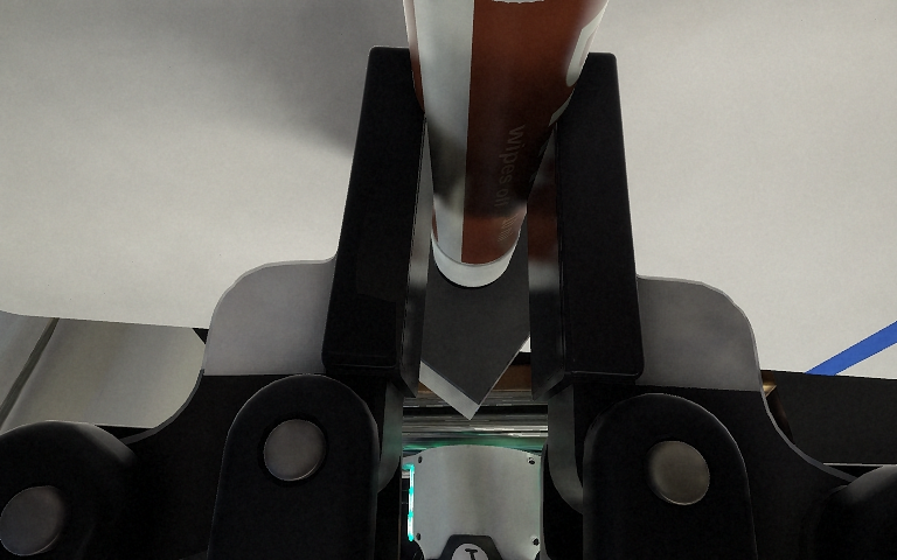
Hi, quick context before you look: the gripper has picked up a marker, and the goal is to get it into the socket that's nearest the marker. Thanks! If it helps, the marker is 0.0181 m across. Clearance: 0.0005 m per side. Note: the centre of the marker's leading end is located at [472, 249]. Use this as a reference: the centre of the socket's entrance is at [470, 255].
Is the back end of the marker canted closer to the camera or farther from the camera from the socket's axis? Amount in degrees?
closer, 6 degrees
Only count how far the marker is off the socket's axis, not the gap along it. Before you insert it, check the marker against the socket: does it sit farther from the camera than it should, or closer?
Closer
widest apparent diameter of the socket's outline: 74 px
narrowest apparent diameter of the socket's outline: 68 px
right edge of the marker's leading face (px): [510, 253]
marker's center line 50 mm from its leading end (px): [485, 137]
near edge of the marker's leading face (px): [468, 287]
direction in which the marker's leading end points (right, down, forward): [0.01, 0.24, 0.97]
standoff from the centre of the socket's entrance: 0.0117 m
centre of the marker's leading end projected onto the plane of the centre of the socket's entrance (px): [470, 267]
